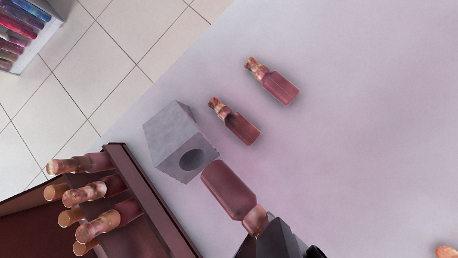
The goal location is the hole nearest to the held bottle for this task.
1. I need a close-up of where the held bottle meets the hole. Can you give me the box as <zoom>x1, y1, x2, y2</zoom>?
<zoom>160, 118, 300, 258</zoom>
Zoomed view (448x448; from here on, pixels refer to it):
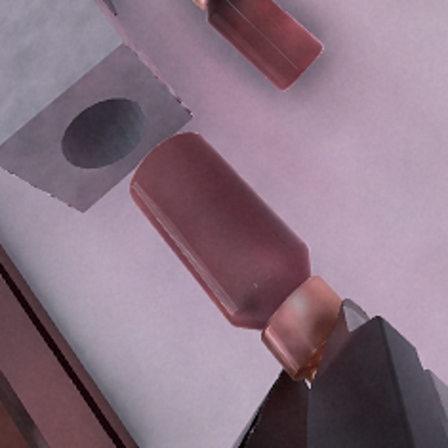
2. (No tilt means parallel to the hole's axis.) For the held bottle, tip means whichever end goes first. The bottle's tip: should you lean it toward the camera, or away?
away
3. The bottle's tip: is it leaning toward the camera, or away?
toward
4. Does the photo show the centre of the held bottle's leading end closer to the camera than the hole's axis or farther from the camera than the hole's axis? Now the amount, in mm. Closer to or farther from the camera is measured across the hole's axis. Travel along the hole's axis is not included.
closer, 0.6 mm
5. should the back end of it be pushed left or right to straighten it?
left
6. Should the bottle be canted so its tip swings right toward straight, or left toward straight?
Right
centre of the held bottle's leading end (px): (163, 162)
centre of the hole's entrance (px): (106, 134)
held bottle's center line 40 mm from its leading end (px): (306, 325)
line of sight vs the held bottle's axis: 65°
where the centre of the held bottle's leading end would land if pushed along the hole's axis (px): (133, 115)
